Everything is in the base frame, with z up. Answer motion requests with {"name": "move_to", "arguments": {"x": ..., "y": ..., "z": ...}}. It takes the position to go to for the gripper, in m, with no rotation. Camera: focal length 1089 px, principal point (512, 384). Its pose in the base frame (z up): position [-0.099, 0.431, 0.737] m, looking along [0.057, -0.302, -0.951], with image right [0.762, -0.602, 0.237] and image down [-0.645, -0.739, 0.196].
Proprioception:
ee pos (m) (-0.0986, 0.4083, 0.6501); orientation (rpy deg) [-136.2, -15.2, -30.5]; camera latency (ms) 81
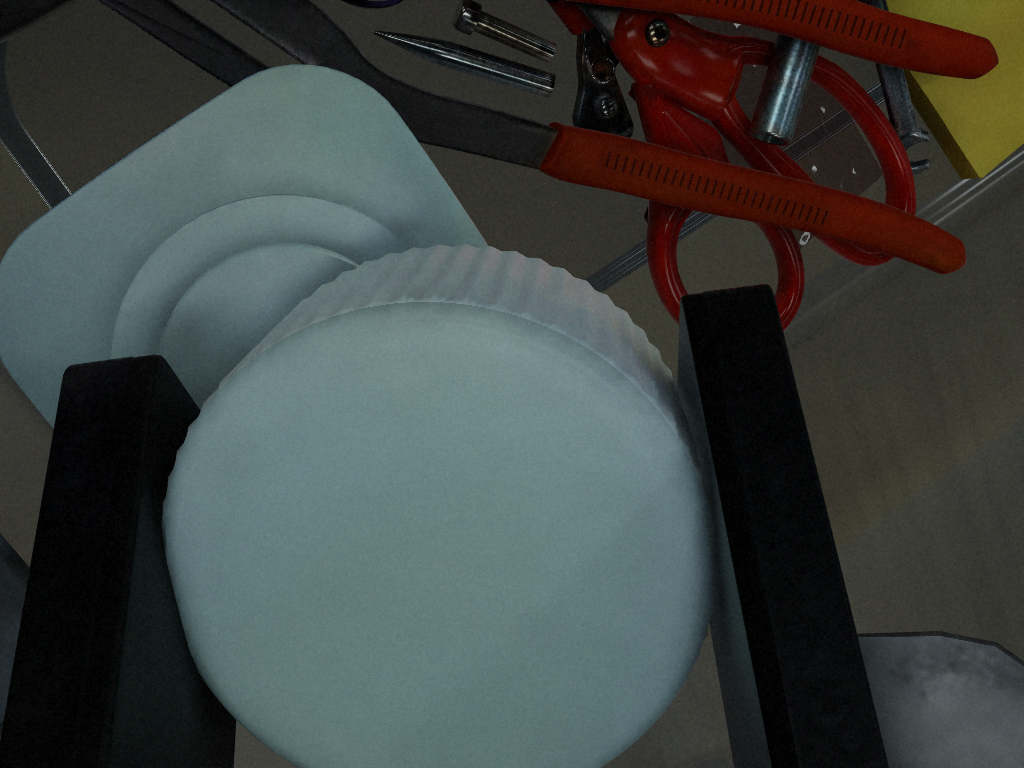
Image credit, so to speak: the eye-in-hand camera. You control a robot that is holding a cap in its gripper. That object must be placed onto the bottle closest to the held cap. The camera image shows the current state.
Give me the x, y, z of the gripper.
(-0.0986, 0.4083, 0.6501)

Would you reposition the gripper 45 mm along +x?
{"name": "move_to", "arguments": {"x": -0.0536, "y": 0.4083, "z": 0.6501}}

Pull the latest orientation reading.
[-136.2, -15.2, -30.5]
